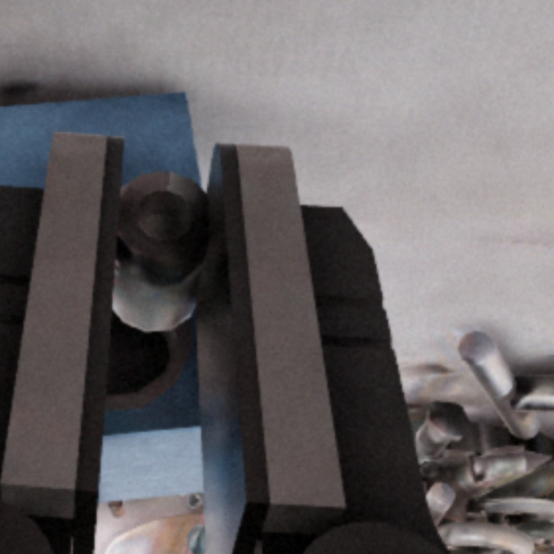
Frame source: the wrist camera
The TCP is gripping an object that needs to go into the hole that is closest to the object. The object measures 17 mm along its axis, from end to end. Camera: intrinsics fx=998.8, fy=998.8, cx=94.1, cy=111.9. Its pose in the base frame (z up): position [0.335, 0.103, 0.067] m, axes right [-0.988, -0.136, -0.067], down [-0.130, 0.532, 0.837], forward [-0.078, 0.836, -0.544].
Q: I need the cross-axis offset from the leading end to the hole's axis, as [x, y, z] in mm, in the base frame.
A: [4.1, 0.6, 4.1]
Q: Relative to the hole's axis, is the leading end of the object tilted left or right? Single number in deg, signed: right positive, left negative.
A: -2
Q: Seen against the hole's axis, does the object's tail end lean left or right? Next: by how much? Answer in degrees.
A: Right, 2°
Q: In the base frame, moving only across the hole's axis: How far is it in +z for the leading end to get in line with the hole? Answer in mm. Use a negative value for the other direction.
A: 4
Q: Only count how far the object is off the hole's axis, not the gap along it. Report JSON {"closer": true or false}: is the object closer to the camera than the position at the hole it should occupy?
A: {"closer": false}
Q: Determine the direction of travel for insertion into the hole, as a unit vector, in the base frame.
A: [-0.14, 0.99, 0.00]
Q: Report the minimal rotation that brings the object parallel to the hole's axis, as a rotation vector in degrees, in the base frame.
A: [-4, -1, 2]
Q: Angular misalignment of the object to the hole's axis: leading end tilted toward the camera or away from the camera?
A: Toward
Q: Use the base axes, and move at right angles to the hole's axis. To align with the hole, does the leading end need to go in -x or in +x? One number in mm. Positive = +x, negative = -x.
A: 4
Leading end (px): [151, 294]
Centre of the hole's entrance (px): [112, 332]
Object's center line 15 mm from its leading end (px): [162, 226]
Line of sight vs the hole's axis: 21°
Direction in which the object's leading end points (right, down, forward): [-0.02, 0.60, 0.80]
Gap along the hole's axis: 2 mm
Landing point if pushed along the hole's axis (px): [151, 299]
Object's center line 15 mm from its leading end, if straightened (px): [157, 234]
